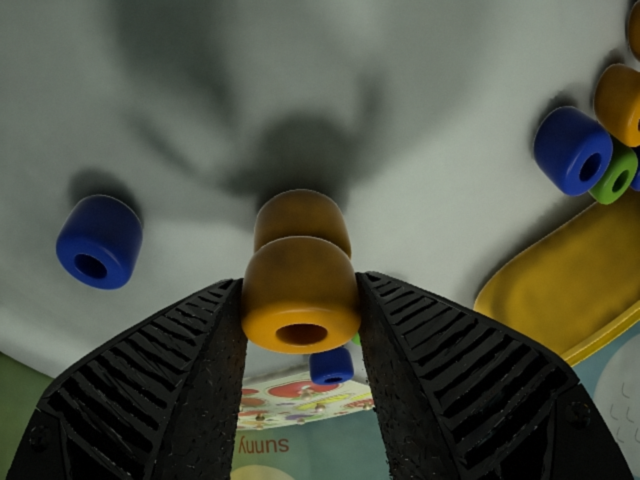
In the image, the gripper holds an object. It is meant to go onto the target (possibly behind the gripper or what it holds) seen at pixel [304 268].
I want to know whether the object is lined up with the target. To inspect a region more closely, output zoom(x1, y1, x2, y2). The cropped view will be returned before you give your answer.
zoom(220, 170, 400, 350)
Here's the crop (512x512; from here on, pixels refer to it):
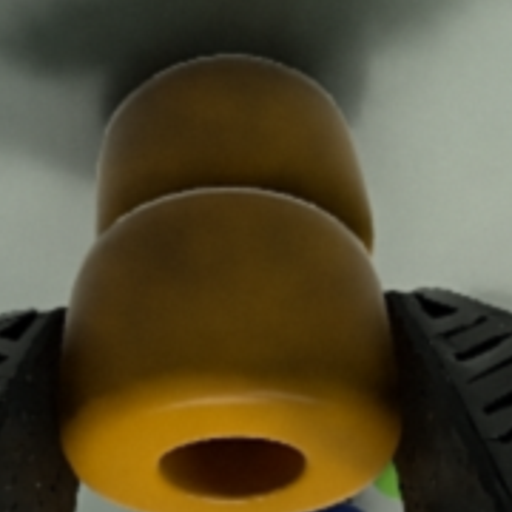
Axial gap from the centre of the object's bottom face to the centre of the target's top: 2.4 mm

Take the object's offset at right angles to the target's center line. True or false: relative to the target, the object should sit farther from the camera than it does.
True

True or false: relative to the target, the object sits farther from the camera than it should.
False
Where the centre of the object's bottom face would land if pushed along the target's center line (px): (223, 259)
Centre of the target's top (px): (239, 279)

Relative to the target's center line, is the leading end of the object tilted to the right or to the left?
Right

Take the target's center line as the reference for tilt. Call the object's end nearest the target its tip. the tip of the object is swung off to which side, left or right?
right
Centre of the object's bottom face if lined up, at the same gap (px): (241, 299)
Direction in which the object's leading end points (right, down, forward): [-0.07, -0.73, 0.68]
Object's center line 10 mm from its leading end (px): (228, 373)
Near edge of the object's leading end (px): (213, 178)
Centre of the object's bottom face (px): (225, 280)

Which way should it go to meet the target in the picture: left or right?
Right

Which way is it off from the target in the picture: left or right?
Left
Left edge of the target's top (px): (105, 292)
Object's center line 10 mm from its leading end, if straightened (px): (235, 373)
